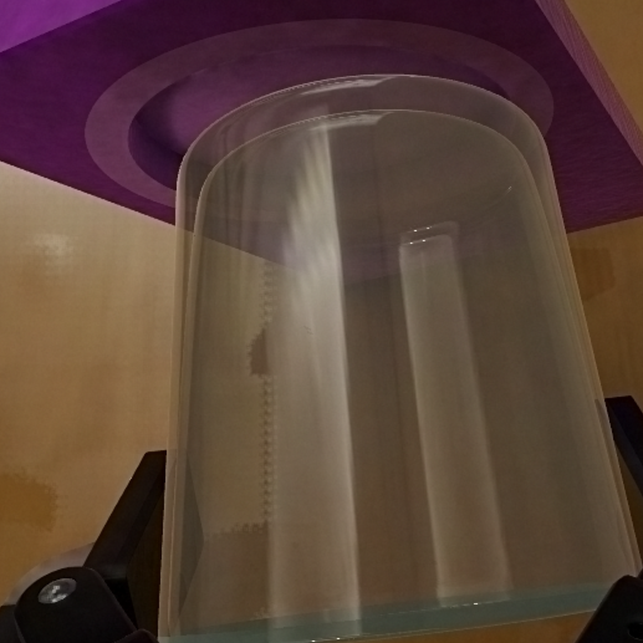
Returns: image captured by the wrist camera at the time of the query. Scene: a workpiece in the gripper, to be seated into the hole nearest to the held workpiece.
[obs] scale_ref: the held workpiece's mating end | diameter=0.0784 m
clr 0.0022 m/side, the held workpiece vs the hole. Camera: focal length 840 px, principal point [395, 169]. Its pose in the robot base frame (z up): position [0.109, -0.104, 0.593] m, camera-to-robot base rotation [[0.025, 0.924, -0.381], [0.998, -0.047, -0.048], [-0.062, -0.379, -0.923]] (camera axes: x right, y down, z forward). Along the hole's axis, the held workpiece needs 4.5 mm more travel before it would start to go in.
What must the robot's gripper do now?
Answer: Swing the workpiece's back end 4° away from the viewer, pivoting on its leading end. Move the workpiece 7.6 mm to the left. Then push it straight in.

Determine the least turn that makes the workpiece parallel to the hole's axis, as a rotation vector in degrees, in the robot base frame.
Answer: [0, 4, 0]

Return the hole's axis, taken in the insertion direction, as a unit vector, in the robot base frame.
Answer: [-1.00, -0.07, 0.00]

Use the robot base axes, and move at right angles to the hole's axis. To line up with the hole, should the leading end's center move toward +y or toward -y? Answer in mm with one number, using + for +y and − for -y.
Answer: -7.6

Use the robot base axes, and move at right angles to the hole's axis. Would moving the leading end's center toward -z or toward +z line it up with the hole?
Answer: +z
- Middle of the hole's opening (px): [326, 145]
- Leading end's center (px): [363, 162]
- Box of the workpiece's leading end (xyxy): [187, 67, 533, 228]
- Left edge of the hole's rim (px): [133, 161]
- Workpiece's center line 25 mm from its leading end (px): [373, 271]
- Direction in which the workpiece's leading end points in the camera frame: [-0.10, -0.89, 0.44]
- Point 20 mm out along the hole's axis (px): [333, 232]
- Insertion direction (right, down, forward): [-0.10, -0.92, 0.38]
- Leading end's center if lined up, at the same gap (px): [328, 164]
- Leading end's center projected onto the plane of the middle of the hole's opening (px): [361, 143]
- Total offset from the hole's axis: 7.6 mm
